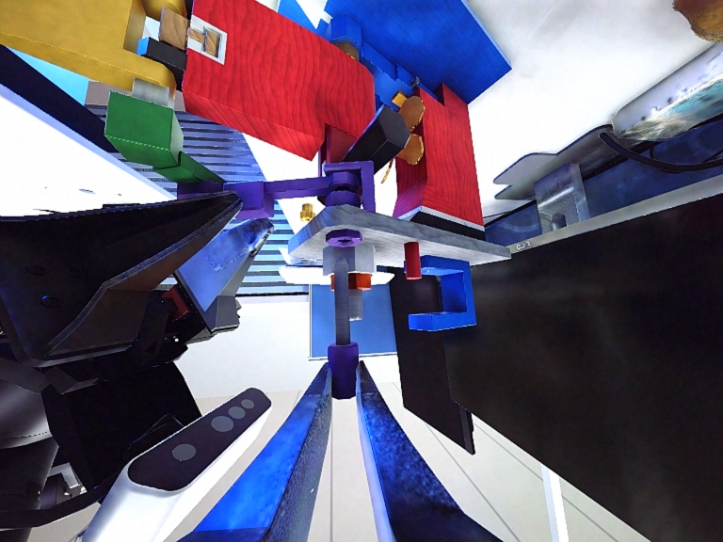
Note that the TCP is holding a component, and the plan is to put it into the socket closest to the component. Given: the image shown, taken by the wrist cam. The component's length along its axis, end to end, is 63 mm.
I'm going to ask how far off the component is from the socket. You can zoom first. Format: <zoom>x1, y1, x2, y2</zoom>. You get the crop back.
<zoom>270, 230, 380, 340</zoom>
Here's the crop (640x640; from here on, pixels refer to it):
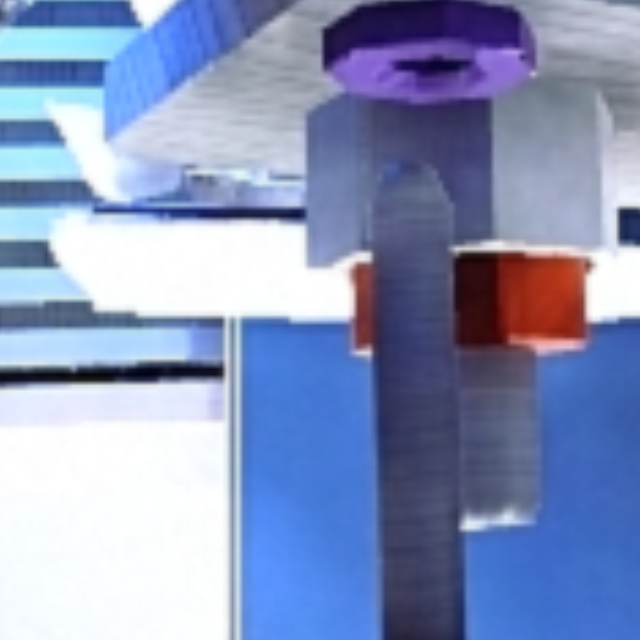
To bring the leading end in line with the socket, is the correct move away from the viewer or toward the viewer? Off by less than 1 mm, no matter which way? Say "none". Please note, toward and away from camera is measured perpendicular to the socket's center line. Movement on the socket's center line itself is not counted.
away
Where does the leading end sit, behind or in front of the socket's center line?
in front
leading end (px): (408, 164)
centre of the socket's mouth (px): (431, 74)
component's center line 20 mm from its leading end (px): (415, 399)
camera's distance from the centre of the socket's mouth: 11.5 cm
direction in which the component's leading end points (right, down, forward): [-0.05, -0.99, 0.15]
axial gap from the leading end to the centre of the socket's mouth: 9.3 mm
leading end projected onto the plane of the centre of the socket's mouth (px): (405, 59)
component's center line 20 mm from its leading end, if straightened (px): (413, 399)
